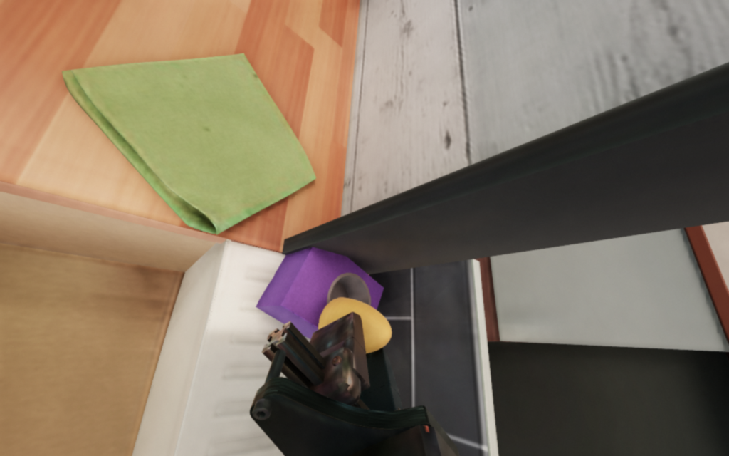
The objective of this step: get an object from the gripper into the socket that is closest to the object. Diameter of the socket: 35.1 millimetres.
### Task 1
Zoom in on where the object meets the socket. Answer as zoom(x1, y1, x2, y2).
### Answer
zoom(230, 230, 430, 430)
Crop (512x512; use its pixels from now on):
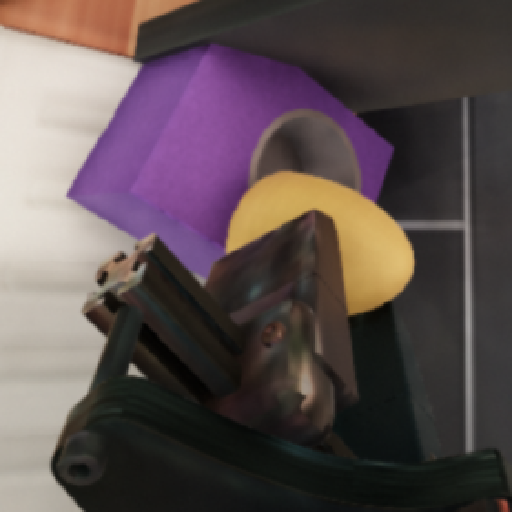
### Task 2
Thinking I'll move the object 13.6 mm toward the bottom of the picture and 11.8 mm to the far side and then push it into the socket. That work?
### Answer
No. That move goes the wrong way. Swing the object's tail end 6° toward the top of the picture and 2° to the far side, pivoting on its leading end. Move the object 13.6 mm toward the top of the picture and 11.8 mm to the far side. Then guide it straight in.
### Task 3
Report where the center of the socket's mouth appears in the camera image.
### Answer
[308, 183]
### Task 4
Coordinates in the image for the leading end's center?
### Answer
[281, 239]
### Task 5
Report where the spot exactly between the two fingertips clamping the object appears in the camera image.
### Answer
[312, 271]
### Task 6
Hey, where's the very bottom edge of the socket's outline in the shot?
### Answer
[308, 254]
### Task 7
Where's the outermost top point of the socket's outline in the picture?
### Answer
[308, 116]
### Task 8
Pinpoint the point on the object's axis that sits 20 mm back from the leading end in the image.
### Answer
[334, 250]
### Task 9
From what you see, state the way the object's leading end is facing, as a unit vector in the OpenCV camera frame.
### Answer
[-0.66, 0.13, 0.74]
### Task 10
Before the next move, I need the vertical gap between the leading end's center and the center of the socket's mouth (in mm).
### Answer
3.4
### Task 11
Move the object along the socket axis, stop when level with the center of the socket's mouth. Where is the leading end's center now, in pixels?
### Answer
[272, 239]
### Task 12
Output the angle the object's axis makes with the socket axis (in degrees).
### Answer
6
